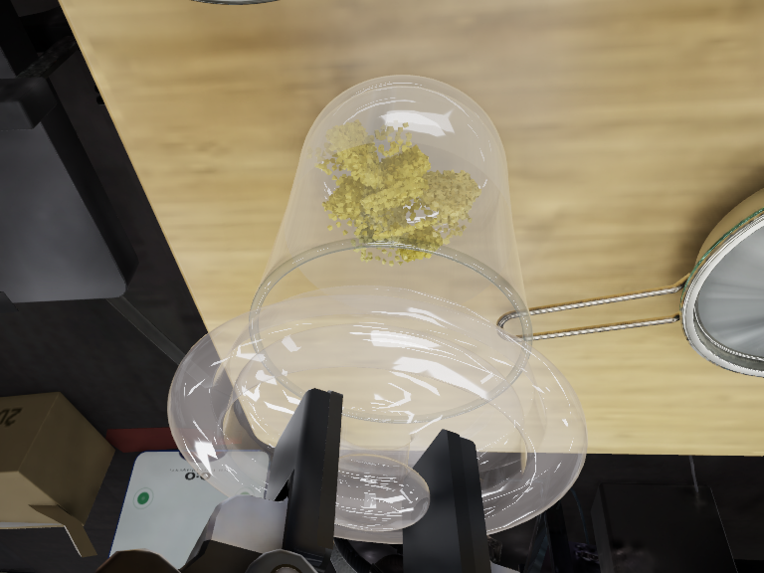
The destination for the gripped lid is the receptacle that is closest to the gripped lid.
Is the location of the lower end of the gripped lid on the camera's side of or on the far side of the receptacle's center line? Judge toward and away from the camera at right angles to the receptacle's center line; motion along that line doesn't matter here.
Camera's side
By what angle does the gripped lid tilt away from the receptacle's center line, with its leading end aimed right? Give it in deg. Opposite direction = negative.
1
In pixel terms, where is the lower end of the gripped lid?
(380, 390)
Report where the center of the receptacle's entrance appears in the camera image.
(388, 347)
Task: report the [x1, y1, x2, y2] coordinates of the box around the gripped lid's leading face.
[229, 282, 535, 466]
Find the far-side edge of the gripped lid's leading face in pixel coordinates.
(374, 464)
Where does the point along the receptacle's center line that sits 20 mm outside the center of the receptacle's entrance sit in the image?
(384, 402)
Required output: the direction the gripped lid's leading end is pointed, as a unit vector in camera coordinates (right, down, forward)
[0.09, -0.71, 0.70]
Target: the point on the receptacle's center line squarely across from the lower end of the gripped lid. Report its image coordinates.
(380, 451)
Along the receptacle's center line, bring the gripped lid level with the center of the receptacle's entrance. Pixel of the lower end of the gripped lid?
(389, 282)
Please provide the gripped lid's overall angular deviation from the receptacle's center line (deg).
1
